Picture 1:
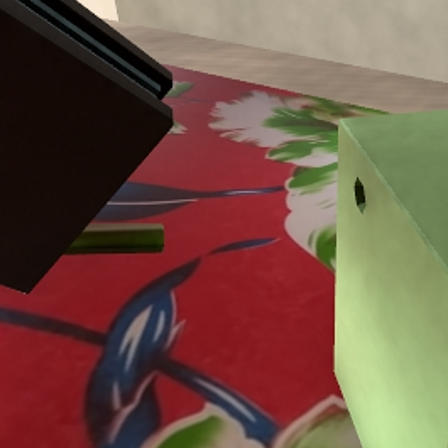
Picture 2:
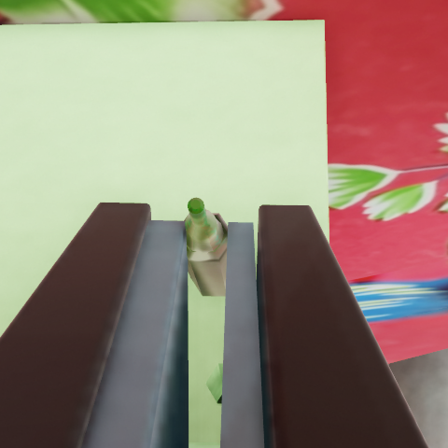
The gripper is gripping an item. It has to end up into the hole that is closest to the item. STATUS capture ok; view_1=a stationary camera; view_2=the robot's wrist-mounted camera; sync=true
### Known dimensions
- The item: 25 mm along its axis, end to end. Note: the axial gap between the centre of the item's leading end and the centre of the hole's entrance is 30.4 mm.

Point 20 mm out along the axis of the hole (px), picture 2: [222, 337]
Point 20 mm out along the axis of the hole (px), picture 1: [233, 212]
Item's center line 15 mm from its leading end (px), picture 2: [205, 240]
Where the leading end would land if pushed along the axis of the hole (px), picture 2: [229, 362]
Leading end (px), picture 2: [215, 278]
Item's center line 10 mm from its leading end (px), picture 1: [86, 239]
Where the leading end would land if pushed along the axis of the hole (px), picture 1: [359, 210]
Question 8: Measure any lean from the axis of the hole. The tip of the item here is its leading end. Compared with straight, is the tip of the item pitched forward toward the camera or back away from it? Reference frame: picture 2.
The tip is pitched back away from the camera.
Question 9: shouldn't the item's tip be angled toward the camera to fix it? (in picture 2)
yes
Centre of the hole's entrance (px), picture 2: [230, 383]
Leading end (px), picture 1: [163, 238]
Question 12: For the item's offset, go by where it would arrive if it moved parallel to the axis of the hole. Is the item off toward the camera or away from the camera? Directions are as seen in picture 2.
away from the camera
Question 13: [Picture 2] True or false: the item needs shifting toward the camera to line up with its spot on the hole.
True
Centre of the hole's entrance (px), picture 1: [359, 195]
